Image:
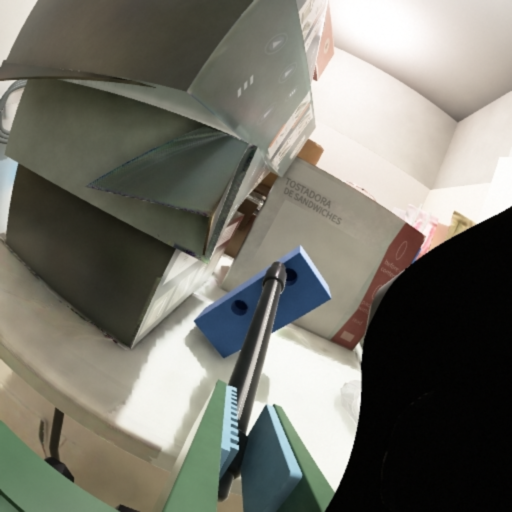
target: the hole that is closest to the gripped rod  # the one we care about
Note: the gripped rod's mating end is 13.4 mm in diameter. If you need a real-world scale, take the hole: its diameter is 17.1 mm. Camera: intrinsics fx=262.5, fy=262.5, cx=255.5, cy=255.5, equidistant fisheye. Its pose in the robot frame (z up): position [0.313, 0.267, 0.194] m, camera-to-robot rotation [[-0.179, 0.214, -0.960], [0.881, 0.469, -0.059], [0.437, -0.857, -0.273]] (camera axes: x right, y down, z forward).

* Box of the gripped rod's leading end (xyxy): [271, 260, 285, 274]
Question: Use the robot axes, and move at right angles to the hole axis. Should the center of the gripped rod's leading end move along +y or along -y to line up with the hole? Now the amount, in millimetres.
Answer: +y, 12.5 mm
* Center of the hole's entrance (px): (288,277)
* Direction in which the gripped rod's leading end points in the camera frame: [0.18, -0.34, 0.92]
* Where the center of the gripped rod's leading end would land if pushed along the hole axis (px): (278,267)
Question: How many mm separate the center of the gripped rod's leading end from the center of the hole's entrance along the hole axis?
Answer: Can't tell exactly at this size: about 0 to 20 mm. A closer look would settle it.
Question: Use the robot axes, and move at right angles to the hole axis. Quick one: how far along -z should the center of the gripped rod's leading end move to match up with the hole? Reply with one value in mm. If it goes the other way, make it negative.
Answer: +4.0
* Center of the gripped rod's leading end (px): (278,267)
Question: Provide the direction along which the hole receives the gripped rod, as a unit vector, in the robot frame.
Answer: [-1.00, 0.00, 0.00]
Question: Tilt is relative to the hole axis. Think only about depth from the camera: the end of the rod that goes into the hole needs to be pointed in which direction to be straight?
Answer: Away from the camera
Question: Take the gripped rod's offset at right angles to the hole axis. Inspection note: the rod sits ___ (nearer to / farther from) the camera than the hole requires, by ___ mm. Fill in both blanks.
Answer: Nearer to, 6.6 mm
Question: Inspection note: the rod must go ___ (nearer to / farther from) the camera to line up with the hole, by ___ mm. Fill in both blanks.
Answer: Farther from, 6.6 mm
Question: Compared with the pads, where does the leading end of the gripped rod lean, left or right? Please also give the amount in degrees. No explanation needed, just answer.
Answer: Left, 0.1°
